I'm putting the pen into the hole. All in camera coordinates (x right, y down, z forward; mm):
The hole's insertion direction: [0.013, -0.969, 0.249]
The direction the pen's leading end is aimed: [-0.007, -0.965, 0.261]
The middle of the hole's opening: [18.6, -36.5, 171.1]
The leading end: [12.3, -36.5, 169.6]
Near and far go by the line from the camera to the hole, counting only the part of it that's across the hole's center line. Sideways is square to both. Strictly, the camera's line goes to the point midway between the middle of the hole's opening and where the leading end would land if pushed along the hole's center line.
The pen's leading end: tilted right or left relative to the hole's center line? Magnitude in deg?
1° left
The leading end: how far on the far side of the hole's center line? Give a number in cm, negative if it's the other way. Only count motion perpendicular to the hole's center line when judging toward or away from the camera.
-0.20
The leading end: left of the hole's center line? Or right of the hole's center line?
Left
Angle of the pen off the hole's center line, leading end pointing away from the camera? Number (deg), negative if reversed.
+1
